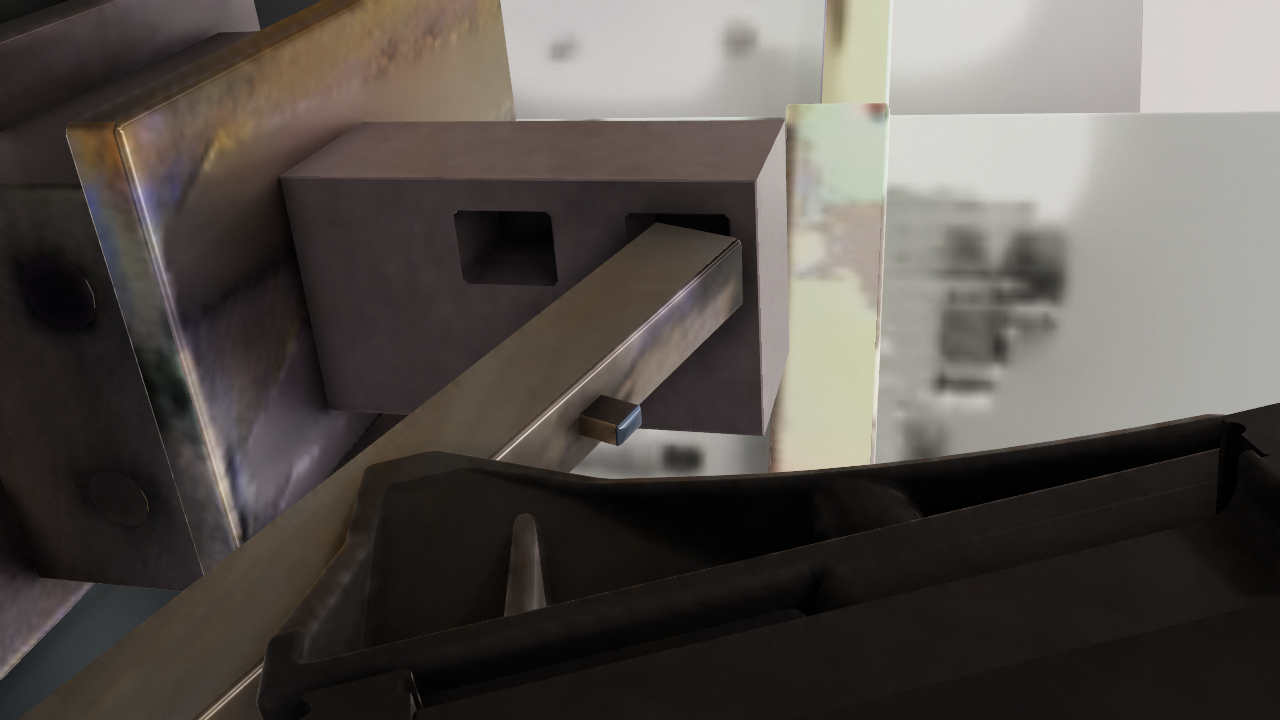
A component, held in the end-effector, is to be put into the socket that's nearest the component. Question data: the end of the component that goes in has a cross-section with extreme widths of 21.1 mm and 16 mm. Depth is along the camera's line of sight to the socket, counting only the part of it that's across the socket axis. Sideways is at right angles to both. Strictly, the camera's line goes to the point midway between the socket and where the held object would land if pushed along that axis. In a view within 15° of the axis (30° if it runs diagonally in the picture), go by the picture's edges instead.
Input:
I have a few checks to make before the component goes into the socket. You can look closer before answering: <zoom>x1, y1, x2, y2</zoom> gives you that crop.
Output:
<zoom>480, 120, 840, 480</zoom>
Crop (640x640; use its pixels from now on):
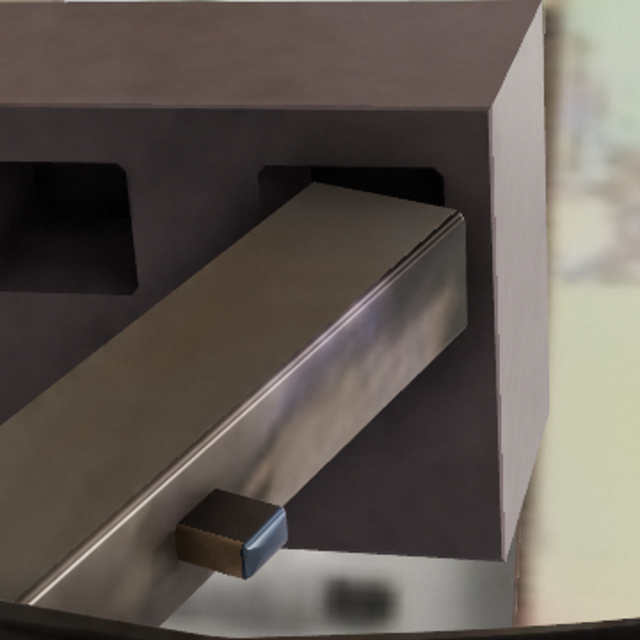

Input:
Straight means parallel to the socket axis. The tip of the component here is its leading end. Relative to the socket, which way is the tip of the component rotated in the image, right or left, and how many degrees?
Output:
Right, 13 degrees

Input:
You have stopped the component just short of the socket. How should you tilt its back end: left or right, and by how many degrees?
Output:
Right, 13°

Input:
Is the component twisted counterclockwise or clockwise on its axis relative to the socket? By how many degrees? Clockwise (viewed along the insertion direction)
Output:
2° clockwise

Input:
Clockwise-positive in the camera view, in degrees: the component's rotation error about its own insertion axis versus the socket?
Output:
2°

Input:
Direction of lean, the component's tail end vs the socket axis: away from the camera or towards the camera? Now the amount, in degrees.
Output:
12° away

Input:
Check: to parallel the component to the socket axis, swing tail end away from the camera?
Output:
No

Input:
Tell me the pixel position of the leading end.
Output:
(390, 253)

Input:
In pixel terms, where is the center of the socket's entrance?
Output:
(353, 235)

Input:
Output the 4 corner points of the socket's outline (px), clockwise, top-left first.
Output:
(256, 165), (443, 167), (448, 305), (267, 299)

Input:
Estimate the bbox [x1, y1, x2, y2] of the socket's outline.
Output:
[256, 165, 448, 305]

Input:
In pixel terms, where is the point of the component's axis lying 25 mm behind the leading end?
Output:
(283, 346)

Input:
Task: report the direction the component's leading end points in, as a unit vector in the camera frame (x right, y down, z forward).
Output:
[0.51, -0.47, 0.72]

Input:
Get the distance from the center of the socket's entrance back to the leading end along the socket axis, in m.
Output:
0.0035

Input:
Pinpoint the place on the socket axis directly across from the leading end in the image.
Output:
(347, 246)

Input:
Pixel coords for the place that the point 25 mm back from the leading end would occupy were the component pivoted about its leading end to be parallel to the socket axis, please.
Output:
(346, 341)

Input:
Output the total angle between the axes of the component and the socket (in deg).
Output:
18
